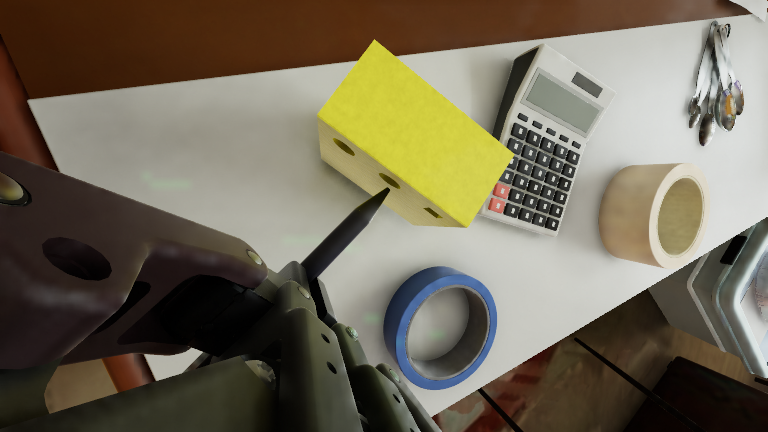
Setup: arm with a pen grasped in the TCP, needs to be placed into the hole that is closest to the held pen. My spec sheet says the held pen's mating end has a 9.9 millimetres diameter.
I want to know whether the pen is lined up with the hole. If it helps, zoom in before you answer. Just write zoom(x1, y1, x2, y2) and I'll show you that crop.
zoom(330, 160, 430, 260)
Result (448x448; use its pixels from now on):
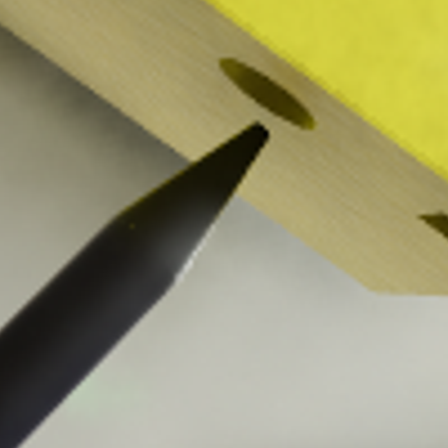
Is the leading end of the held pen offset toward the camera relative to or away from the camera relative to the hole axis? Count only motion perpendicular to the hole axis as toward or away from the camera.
Away
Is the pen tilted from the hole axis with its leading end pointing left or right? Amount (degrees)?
Right, 9°
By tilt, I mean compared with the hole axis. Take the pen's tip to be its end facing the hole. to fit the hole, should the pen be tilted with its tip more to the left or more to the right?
left
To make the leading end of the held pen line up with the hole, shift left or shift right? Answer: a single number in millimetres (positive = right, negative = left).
-2
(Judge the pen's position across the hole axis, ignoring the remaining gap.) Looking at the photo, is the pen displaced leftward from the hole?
No
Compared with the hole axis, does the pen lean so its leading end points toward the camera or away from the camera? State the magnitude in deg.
Away, 8°
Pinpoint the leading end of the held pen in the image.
(262, 129)
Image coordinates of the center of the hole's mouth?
(267, 94)
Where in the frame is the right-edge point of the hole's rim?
(315, 128)
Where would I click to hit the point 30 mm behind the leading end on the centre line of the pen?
(72, 323)
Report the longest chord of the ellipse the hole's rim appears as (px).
119 px
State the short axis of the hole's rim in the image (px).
28 px
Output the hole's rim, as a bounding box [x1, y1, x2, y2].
[218, 57, 316, 129]
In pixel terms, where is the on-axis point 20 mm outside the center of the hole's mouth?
(160, 247)
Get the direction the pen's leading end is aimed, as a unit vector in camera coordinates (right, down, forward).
[0.66, -0.70, 0.27]
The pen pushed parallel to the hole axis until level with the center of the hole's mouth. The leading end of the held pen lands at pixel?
(273, 112)
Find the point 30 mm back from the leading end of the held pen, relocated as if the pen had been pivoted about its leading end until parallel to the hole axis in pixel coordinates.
(105, 354)
